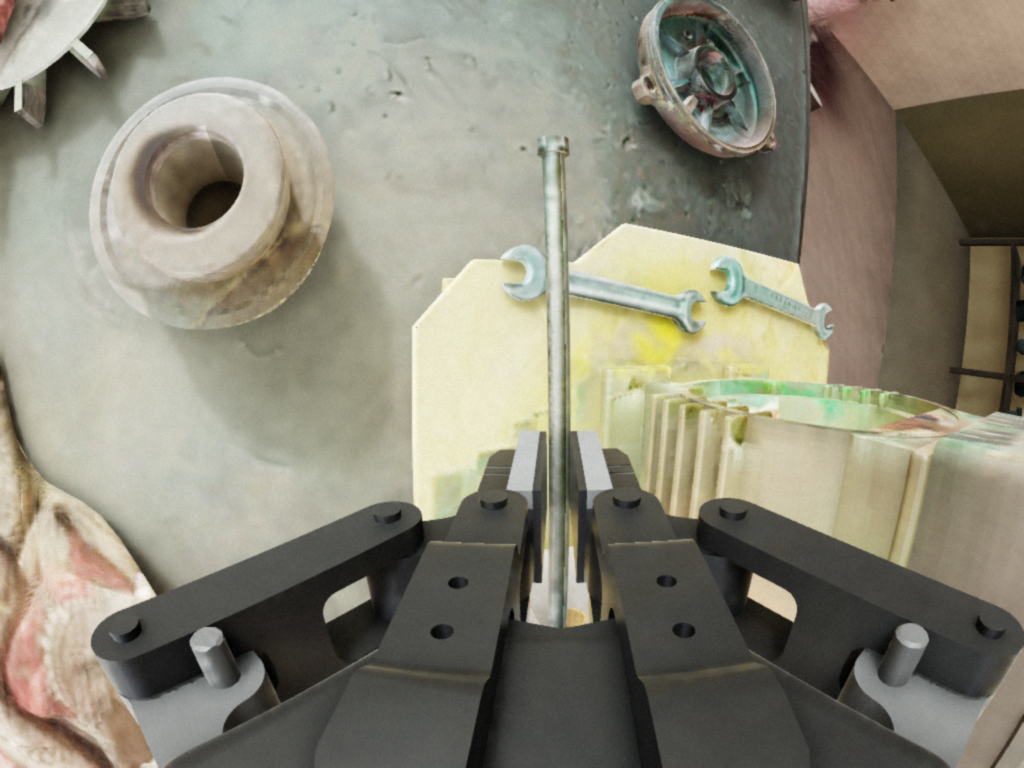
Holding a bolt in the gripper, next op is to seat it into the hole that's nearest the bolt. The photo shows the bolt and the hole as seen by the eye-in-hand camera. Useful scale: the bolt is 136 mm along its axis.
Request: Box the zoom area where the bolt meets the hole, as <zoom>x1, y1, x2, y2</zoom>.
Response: <zoom>500, 530, 660, 690</zoom>
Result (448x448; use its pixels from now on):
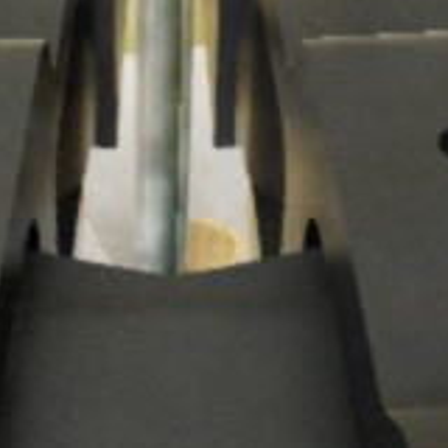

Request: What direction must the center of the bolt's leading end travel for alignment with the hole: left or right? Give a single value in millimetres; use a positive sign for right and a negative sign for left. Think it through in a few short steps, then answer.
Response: Leading end at [160, 261], hole at [190, 245]
Gap along the axis ≈ 1.7 mm
Pushed straight in, it lands at [159, 273]
Its miss has a component of 28.5 px left
Scale that way ≈ 9.05 px/mm
Offset = 28.5 / 9.05 = 3.1 mm
=> 3.1

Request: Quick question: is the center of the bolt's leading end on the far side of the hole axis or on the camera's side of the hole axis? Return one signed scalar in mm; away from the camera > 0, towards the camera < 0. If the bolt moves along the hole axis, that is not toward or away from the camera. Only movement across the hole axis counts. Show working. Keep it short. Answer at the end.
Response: Leading end at [160, 261], hole at [190, 245]
Gap along the axis ≈ 1.7 mm
Pushed straight in, it lands at [159, 273]
Its miss has a component of 29.8 px towards the camera
Scale that way ≈ 4.93 px/mm
Offset = 29.8 / 4.93 = 6.0 mm
=> -6.0

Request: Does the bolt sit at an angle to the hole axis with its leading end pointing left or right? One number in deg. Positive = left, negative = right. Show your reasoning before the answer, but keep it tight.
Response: Leading end at [160, 261]
20 mm back along its center line: [163, 107]
If it were straight, that would be at [171, 104]
The difference has a component of 7.4 px left
At about 9.77 px/mm, that's 7.4 / 9.77 = 0.8 mm
Its back end leans asin(0.8 / 20) = 2° that way, so its leading end points right
=> -2
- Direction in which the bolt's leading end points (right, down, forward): [0.02, 0.99, 0.16]
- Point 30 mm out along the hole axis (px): [207, 9]
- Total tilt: 3°
